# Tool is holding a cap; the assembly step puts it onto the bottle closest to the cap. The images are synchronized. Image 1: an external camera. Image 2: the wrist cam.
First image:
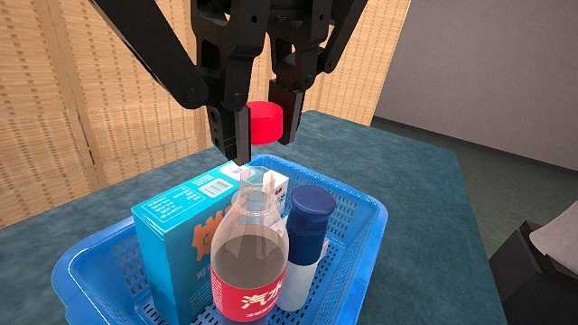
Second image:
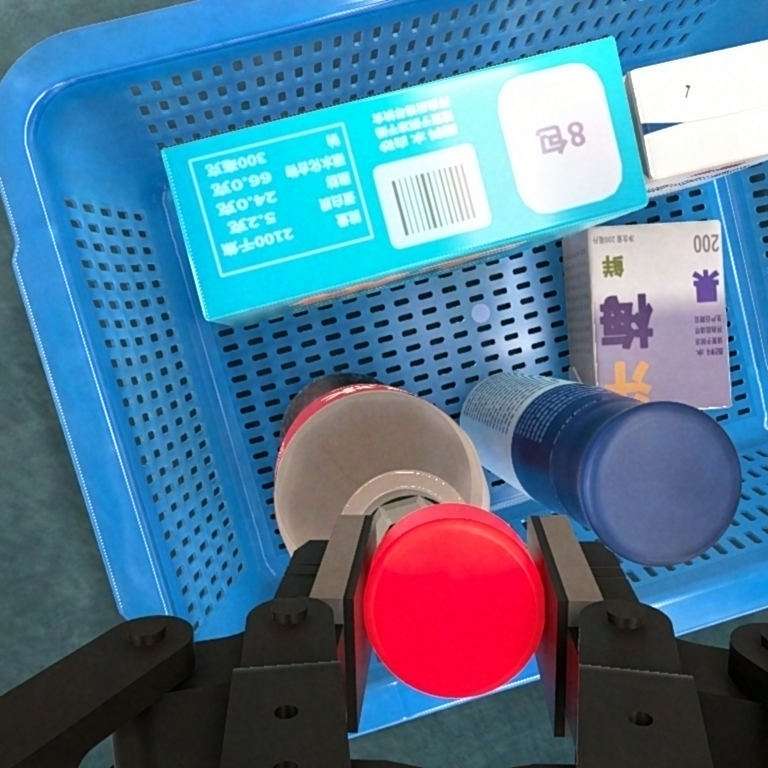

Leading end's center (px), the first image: x=259, y=134
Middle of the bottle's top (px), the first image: x=257, y=174
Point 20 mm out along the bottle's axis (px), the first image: x=260, y=147
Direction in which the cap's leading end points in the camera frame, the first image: [-0.02, 0.83, 0.56]
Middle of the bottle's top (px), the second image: x=420, y=563
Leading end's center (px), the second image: x=451, y=582
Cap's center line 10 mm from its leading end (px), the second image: x=453, y=599
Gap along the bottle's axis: 27.2 mm
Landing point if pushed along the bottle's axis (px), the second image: x=425, y=544
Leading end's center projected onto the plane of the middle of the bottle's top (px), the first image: x=255, y=171

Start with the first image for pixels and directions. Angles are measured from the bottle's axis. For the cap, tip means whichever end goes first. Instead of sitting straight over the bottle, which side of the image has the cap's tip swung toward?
Right

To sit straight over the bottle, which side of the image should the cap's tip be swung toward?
Left

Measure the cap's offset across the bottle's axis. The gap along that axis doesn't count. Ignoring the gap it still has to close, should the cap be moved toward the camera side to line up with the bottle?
Yes

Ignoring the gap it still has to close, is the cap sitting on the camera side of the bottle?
No

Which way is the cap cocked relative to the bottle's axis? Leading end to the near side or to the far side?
Far side

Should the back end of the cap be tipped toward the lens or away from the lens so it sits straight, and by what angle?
Away from the lens, 5°

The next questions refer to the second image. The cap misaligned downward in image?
No

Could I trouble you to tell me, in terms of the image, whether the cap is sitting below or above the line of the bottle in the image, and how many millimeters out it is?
Above, 4.0 mm

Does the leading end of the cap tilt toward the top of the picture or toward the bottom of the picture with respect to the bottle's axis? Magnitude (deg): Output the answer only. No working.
1 degree down

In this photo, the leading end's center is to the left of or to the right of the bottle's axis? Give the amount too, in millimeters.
1.1 mm right
